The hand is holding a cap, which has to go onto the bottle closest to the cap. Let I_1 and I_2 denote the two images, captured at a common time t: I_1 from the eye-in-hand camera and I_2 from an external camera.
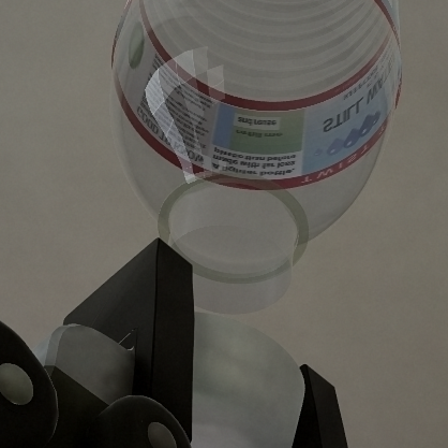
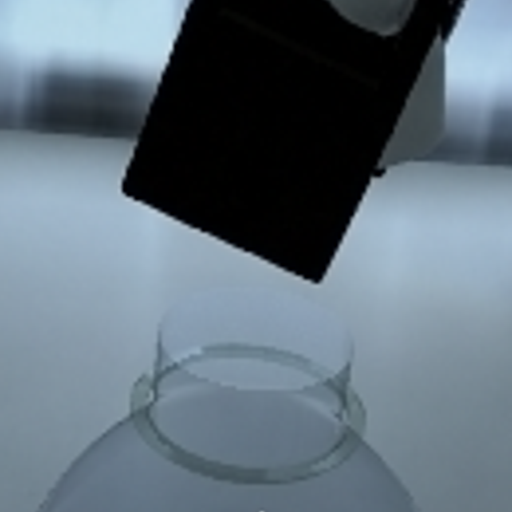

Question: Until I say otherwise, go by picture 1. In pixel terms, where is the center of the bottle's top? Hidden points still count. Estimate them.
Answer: [228, 271]

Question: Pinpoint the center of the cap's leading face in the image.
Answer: [212, 371]

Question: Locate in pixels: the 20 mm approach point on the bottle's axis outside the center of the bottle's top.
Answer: [216, 363]

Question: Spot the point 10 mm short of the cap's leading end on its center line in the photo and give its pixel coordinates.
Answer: [196, 427]

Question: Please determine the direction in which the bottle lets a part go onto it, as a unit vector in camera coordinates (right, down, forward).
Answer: [0.06, -0.67, 0.74]

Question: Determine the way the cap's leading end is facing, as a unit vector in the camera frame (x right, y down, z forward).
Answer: [0.19, -0.68, 0.71]

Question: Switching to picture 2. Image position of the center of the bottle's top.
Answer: [256, 335]

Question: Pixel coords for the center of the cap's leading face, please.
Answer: [311, 131]

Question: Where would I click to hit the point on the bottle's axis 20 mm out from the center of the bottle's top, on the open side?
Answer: [273, 177]

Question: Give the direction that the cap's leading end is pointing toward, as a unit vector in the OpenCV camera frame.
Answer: [-0.02, 0.98, 0.22]

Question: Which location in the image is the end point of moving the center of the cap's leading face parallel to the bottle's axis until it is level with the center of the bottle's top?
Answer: [287, 328]

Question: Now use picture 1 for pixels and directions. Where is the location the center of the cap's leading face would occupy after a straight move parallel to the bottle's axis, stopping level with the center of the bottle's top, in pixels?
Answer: [228, 255]

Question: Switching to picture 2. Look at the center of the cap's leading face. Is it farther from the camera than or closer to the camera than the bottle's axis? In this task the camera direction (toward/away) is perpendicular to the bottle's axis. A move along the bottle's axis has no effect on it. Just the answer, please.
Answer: Farther

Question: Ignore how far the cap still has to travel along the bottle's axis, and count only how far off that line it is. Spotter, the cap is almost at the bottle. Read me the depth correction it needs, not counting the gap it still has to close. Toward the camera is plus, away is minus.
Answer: +2.3 mm

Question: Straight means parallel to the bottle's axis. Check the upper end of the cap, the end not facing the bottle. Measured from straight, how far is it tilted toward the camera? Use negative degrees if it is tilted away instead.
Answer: -5°

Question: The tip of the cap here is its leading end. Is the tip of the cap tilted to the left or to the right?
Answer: The tip is tilted to the right.

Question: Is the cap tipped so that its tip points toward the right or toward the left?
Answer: Its tip points toward the right.

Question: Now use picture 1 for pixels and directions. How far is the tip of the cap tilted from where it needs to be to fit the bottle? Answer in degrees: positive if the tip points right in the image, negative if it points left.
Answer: +7°
